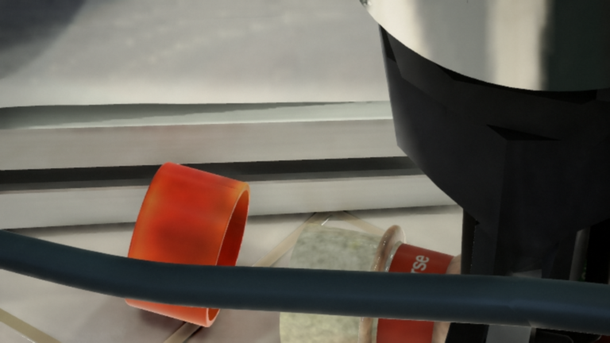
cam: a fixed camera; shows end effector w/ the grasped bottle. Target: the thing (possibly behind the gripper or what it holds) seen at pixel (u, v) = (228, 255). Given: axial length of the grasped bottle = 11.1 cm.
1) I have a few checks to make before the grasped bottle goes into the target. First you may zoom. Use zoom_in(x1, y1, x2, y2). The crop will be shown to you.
zoom_in(120, 63, 400, 343)
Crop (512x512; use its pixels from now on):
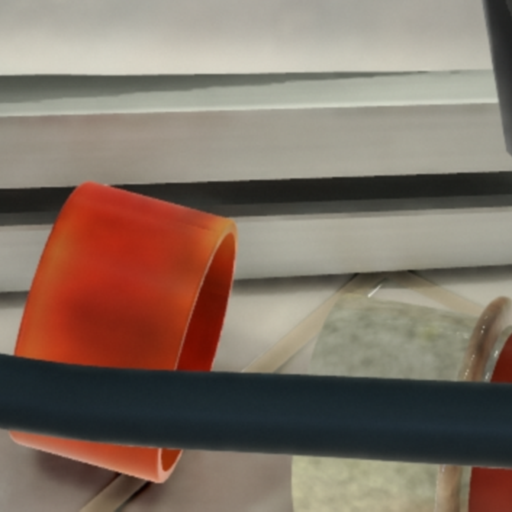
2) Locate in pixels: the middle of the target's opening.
(198, 351)
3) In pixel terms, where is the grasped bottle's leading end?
(329, 412)
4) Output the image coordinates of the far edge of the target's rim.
(214, 356)
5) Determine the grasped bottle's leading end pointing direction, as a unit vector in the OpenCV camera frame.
[-0.95, -0.16, 0.25]
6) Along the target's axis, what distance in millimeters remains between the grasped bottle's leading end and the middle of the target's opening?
22.5 mm
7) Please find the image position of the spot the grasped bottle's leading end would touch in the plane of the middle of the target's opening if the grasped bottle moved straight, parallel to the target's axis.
(190, 374)
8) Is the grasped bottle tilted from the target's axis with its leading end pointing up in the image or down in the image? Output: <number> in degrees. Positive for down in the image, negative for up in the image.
4.9
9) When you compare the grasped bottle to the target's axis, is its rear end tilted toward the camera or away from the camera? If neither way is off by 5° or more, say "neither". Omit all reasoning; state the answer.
Toward
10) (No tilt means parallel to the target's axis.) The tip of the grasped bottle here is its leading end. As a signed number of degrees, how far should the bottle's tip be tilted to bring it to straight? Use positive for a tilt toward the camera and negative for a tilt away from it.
+8.8°
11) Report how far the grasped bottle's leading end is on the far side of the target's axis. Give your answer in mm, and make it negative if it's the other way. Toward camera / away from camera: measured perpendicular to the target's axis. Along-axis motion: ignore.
-1.5
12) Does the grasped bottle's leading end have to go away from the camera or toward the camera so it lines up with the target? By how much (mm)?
Away, 1.5 mm
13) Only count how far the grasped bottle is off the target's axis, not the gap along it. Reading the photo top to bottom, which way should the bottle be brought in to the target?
Toward the top
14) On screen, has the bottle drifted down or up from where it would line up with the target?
Down
